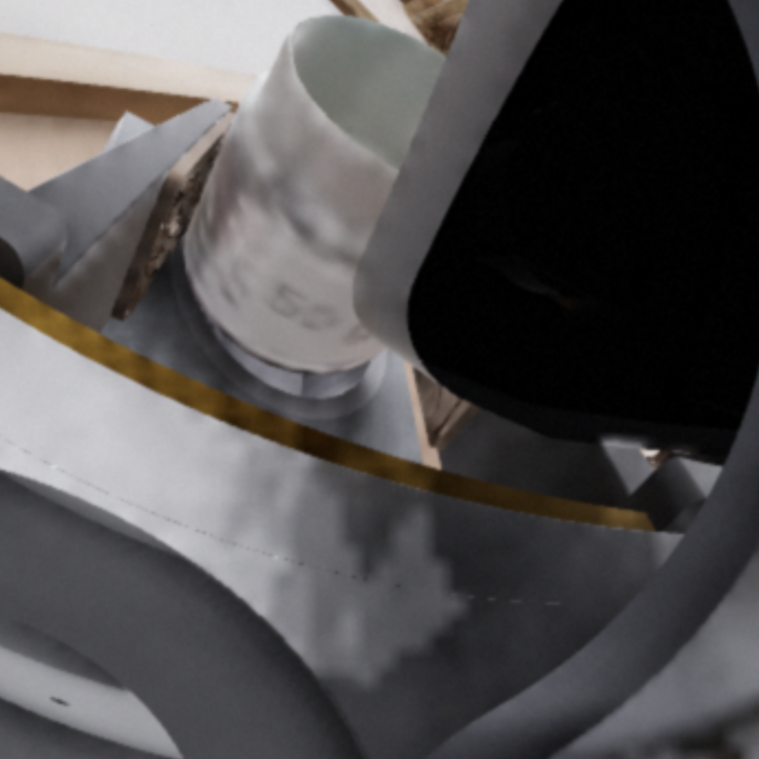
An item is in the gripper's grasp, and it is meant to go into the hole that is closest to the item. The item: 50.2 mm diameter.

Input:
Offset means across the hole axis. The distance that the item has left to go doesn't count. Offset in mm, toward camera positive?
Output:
5.3 mm
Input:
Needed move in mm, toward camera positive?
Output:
-5.3 mm
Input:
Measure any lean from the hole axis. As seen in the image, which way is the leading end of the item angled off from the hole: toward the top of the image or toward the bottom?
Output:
bottom
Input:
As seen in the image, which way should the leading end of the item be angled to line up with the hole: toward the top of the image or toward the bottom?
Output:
top
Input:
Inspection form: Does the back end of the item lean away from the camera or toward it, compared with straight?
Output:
The back end leans 12° toward the camera.
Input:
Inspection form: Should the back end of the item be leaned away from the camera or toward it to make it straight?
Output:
The back end should be leaned 12° away from the camera.
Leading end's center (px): (296, 271)
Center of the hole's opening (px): (289, 295)
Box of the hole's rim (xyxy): [191, 206, 373, 398]
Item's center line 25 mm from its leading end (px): (347, 197)
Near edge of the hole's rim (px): (226, 350)
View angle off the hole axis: 50°
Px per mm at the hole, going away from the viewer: 2.7
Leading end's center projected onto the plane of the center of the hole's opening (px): (269, 294)
